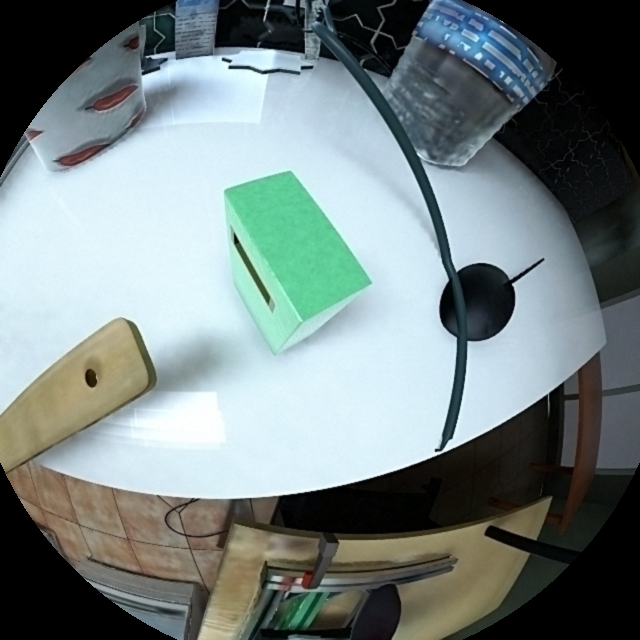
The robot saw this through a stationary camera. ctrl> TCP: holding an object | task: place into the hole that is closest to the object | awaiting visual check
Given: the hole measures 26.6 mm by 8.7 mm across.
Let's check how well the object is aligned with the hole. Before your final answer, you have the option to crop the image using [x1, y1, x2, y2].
[0, 160, 320, 480]
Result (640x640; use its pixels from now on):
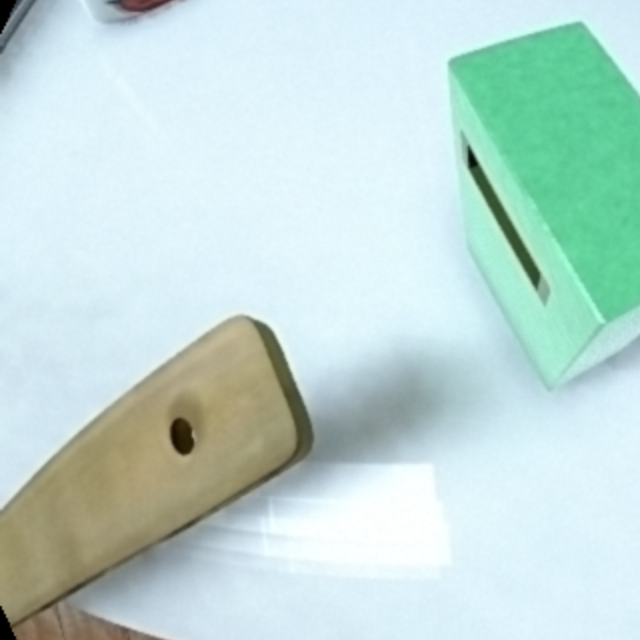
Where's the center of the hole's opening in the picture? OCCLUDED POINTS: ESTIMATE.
(500, 215)
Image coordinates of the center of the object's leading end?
(285, 375)
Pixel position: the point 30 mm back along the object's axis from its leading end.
(163, 453)
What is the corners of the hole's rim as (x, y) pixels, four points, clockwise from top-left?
(466, 141), (541, 273), (537, 291), (468, 169)
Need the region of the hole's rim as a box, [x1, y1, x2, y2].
[466, 141, 541, 291]
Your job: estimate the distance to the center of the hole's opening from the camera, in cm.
8.1 cm
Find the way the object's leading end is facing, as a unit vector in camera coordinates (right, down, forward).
[0.82, -0.46, 0.33]
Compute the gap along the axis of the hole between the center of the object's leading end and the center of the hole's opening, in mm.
43.3 mm
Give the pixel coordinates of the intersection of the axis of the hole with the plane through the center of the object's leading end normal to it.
(270, 339)
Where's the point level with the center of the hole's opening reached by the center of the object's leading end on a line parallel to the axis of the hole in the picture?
(517, 248)
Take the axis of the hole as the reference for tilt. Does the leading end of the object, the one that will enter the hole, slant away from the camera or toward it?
toward
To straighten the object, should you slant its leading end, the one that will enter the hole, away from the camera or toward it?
away
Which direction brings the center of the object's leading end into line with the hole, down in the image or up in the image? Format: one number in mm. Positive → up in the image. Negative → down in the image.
6.0
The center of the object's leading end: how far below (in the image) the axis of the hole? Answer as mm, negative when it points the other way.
6.0
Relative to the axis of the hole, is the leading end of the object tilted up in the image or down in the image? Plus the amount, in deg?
0°
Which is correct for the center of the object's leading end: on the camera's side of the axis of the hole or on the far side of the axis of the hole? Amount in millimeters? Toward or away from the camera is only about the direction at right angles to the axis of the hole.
camera's side, 1.7 mm
